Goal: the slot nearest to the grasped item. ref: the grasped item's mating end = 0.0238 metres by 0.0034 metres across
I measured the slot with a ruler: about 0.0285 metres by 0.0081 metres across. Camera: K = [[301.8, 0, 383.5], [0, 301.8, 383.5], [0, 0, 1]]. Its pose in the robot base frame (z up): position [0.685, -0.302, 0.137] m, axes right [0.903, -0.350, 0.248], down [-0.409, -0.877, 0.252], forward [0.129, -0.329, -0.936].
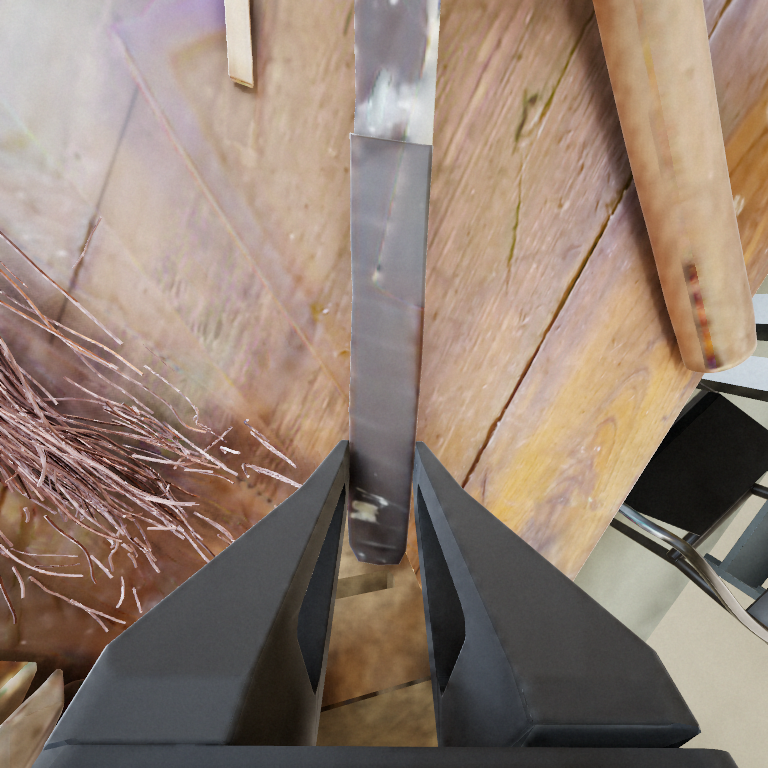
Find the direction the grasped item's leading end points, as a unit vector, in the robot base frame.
[-0.40, -0.92, 0.00]
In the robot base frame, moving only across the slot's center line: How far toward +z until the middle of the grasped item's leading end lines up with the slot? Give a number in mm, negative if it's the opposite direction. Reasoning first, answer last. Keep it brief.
Move to the right ≈ -6.5 mm, along [0.89, -0.39, 0.22]
Move away from the viewer ≈ -7.2 mm, along [0.20, -0.09, -0.98]
z: -6.5 × 0.22 + -7.2 × -0.98 = 5.6 mm
Final answer: 5.6
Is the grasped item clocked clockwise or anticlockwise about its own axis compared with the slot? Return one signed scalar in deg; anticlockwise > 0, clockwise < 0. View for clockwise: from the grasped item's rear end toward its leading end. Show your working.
Across its leading end, its midline runs from [357, 559] to [394, 565]
Matched to the slot, that would run from [356, 566] to [393, 559]
So it's rolled about 24° clockwise
Final answer: -24
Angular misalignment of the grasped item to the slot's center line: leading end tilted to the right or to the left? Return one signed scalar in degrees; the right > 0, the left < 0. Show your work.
Leading end at [375, 562]
50 mm back along its center line: [379, 447]
If it were straight, that would be at [380, 447]
The difference has a component of 0.1 px to the left
At about 2.8 px/mm, that's 0.1 / 2.8 = 0.0 mm
Its rear end leans asin(0.0 / 50) = 0° that way
Final answer: 0
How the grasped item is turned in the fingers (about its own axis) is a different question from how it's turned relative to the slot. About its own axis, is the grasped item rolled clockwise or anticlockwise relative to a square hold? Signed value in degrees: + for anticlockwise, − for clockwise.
-10
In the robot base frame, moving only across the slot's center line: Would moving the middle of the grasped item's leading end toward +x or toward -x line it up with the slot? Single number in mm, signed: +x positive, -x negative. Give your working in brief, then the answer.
Move to the right ≈ -6.5 mm, along [0.89, -0.39, 0.22]
Move away from the viewer ≈ -7.2 mm, along [0.20, -0.09, -0.98]
x: -6.5 × 0.89 + -7.2 × 0.2 = -7.2 mm
Final answer: -7.2
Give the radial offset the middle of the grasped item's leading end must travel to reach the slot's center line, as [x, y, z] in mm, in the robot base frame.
[-7.2, 3.2, 5.6]
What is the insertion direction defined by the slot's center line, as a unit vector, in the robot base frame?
[-0.40, -0.92, 0.00]
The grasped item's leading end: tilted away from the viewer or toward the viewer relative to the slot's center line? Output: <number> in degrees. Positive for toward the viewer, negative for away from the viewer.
0
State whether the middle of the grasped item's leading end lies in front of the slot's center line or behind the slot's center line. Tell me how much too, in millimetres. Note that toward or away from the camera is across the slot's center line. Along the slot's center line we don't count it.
Behind, 7.2 mm
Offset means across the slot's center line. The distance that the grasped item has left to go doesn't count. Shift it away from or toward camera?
Toward
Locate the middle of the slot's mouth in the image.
[357, 584]
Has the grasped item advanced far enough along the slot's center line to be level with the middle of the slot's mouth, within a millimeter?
No
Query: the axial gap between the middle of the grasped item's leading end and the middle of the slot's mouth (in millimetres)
3.0 mm
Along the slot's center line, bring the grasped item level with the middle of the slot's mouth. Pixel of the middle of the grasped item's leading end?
[375, 568]
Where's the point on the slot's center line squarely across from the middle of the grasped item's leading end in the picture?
[358, 578]
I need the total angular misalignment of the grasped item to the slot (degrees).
0°
